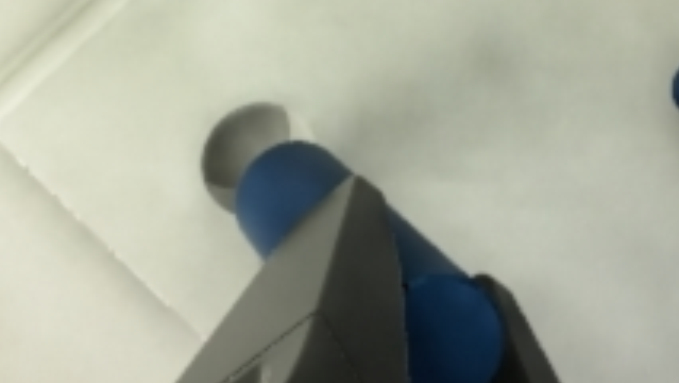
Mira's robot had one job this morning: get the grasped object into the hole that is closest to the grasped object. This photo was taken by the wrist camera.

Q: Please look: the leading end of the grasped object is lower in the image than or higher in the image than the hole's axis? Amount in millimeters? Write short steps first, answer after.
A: Leading end at (291, 197), hole at (259, 160)
Gap along the axis ≈ 12.8 mm
Pushed straight in, it lands at (267, 170)
Its miss has a component of 10.7 px toward the bottom of the picture
Scale that way ≈ 6.72 px/mm
Offset = 10.7 / 6.72 = 1.6 mm
So: lower, 1.6 mm
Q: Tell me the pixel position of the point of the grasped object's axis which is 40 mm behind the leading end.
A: (399, 316)
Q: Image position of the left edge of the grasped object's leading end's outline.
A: (233, 204)
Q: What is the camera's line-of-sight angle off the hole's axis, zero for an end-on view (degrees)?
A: 22 deg
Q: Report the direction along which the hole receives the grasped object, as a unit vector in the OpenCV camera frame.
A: [-0.31, -0.12, 0.94]
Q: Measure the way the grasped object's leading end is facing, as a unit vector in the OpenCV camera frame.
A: [-0.33, -0.13, 0.93]
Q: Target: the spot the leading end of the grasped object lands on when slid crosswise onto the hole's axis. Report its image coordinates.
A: (283, 186)
